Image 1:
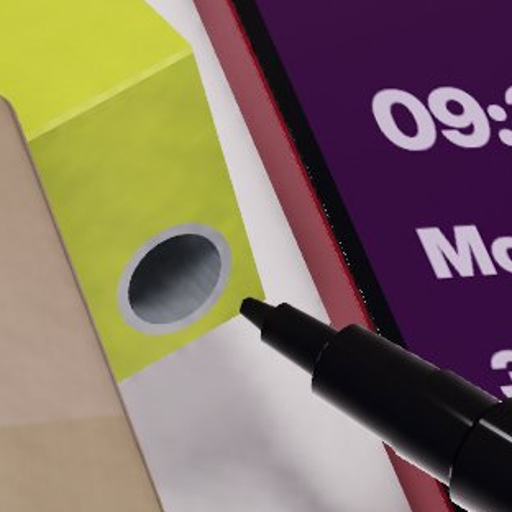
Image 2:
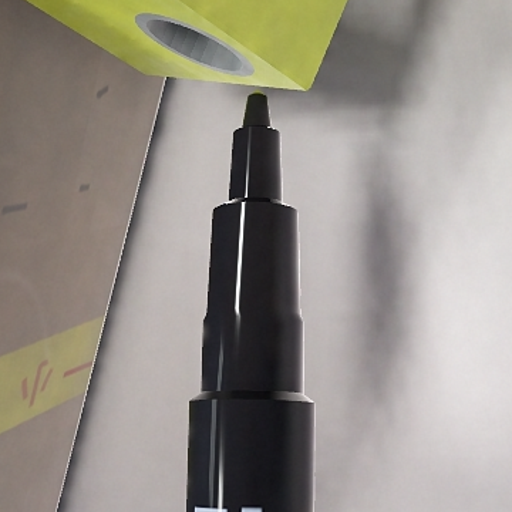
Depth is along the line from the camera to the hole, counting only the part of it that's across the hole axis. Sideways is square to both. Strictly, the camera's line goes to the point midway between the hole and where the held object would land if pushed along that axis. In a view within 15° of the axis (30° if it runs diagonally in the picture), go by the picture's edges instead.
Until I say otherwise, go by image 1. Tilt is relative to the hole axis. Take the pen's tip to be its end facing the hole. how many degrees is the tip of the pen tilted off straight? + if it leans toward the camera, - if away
+18°

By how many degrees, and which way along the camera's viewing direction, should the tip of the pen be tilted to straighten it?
18° away from the camera

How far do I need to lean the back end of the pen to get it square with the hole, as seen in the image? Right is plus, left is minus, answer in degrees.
-14°

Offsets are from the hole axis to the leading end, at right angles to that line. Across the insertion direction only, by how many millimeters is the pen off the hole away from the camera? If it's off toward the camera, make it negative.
+8 mm

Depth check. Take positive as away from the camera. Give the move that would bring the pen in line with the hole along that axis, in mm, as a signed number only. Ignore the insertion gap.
-8

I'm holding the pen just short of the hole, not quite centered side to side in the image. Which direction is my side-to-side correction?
Leftward.

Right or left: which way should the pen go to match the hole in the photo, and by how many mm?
Left, 4 mm

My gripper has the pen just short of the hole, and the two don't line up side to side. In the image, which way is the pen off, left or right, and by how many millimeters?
Right, 4 mm
